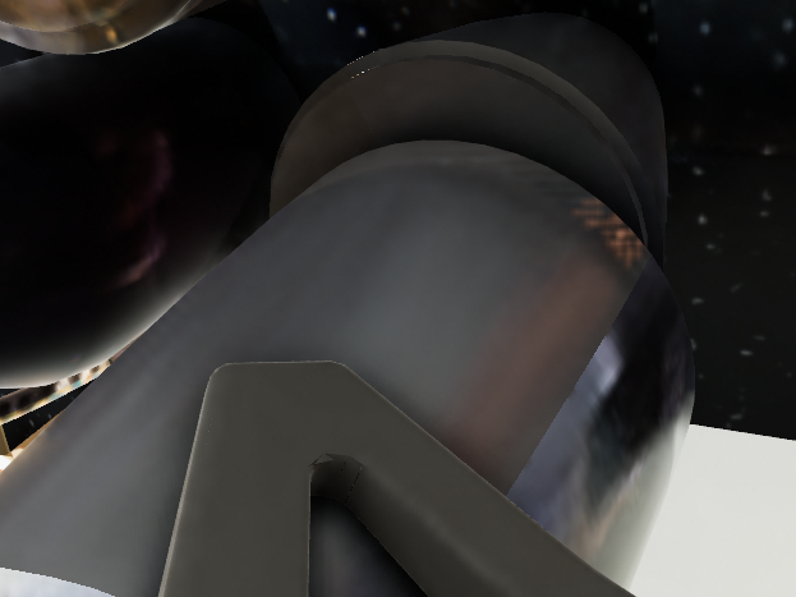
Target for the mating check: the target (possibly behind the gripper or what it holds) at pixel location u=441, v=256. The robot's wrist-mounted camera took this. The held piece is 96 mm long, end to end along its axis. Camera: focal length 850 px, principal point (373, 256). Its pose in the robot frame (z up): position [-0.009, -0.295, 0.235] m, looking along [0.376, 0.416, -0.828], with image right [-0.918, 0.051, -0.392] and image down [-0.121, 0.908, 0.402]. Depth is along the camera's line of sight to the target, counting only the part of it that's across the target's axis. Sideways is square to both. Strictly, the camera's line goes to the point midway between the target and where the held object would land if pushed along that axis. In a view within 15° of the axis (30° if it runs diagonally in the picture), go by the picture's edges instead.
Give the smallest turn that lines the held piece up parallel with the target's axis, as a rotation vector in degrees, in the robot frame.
[0, -2, 0]
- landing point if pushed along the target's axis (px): (473, 331)
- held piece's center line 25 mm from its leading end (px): (405, 430)
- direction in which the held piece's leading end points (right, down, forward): [0.43, -0.39, 0.82]
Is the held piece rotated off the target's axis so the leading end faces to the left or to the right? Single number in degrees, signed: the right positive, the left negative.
2
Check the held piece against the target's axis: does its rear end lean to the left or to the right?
left
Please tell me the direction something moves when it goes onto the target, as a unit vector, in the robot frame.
[0.00, 0.00, -1.00]
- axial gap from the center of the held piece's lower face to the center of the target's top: 10.1 mm
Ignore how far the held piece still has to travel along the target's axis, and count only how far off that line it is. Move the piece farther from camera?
No
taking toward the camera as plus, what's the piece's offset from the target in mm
-10.2 mm
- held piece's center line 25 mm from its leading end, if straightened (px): (410, 432)
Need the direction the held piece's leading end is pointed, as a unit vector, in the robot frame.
[-0.04, 0.01, -1.00]
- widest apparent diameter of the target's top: 395 px
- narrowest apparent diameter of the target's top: 340 px
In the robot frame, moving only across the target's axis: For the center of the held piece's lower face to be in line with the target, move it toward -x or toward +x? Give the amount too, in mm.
6.3 mm +x
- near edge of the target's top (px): (549, 94)
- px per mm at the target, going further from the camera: 4.4
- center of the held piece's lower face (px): (457, 356)
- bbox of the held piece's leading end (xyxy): [265, 140, 695, 539]
